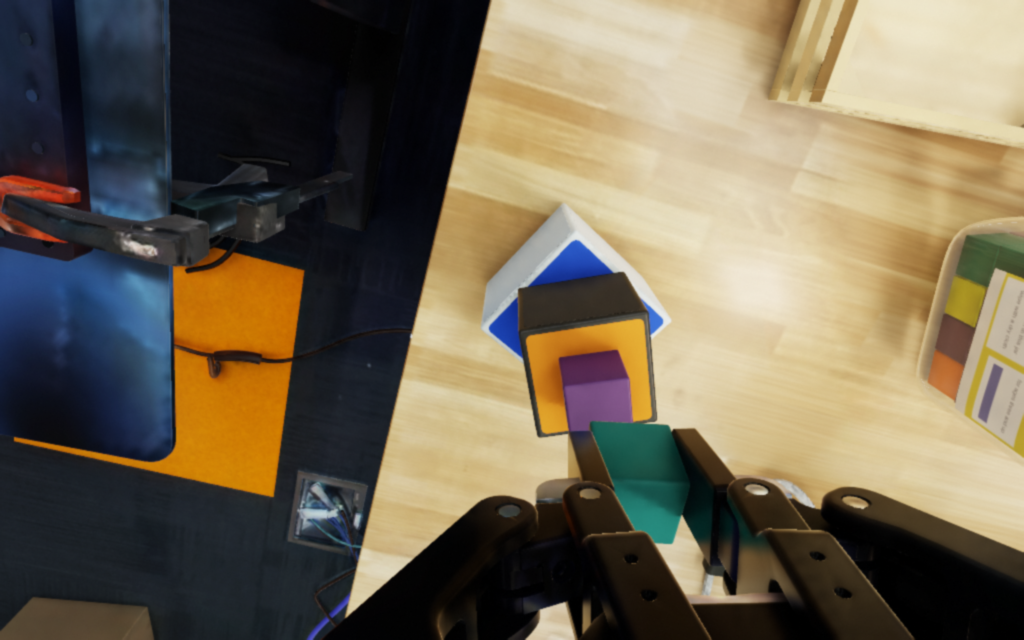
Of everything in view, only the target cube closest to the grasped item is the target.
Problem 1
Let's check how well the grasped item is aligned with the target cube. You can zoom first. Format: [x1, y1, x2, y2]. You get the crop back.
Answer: [500, 330, 740, 570]
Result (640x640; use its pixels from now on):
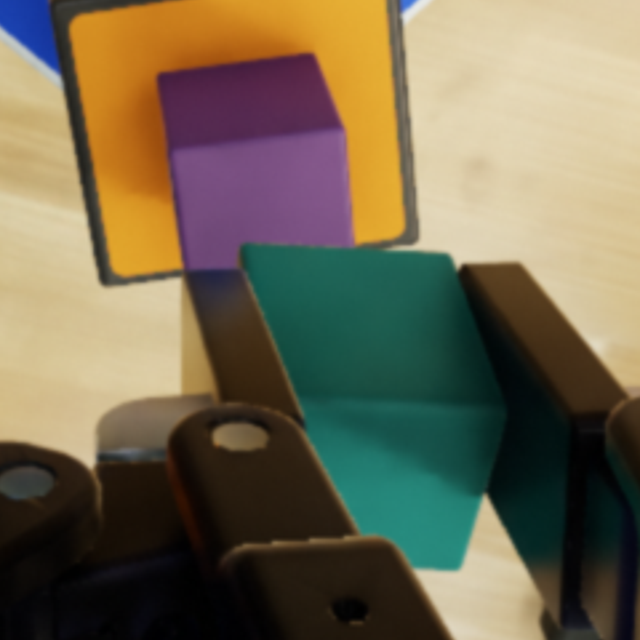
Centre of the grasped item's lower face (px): (328, 324)
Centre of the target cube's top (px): (264, 215)
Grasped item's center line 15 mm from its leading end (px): (351, 418)
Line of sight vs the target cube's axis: 33 degrees
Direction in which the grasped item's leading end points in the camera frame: [0.01, -0.49, 0.87]
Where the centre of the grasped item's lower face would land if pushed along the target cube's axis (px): (285, 180)
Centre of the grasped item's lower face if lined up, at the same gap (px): (304, 364)
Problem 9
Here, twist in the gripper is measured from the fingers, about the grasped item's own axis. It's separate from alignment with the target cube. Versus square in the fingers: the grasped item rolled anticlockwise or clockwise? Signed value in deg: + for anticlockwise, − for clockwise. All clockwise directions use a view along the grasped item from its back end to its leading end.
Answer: -5
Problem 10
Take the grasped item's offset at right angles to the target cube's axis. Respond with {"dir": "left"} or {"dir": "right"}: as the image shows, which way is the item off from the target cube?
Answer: {"dir": "right"}
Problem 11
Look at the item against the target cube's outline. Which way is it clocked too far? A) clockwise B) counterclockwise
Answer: A
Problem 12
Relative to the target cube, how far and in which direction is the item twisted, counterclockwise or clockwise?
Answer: It's twisted 12° clockwise.
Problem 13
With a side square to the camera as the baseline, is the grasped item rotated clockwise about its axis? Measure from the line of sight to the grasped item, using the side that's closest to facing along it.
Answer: Yes
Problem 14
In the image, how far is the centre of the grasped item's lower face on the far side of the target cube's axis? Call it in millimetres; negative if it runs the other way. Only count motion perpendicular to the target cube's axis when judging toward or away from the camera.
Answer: -4.9
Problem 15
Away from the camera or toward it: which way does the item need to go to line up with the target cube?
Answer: away
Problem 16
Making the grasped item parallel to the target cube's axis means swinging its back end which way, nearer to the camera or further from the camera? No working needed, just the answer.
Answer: Nearer
